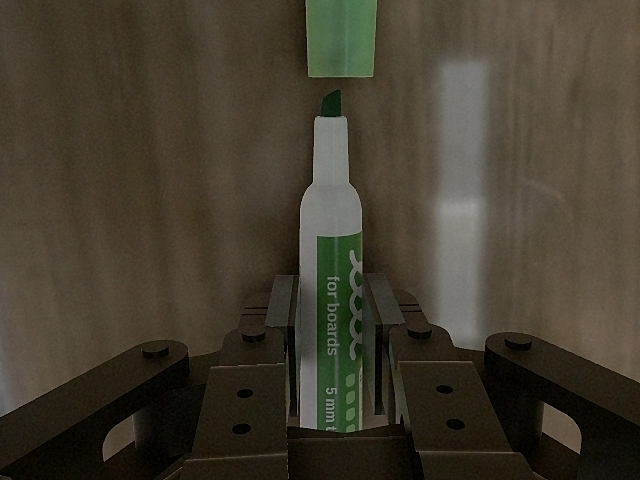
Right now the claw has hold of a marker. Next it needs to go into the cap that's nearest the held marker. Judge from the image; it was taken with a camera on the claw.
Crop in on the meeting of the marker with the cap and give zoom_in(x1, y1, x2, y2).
zoom_in(250, 10, 440, 200)
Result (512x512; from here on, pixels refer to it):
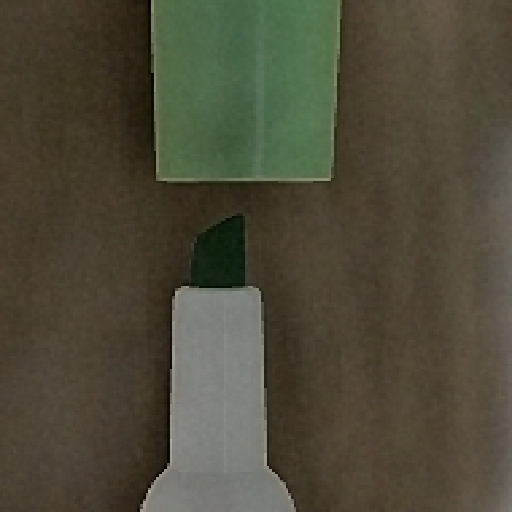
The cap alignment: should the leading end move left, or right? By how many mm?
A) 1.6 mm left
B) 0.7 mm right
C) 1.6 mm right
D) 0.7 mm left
C
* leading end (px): (226, 213)
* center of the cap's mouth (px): (244, 180)
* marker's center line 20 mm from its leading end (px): (226, 434)
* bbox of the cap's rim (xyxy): [190, 179, 297, 180]
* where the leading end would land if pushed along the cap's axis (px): (227, 180)
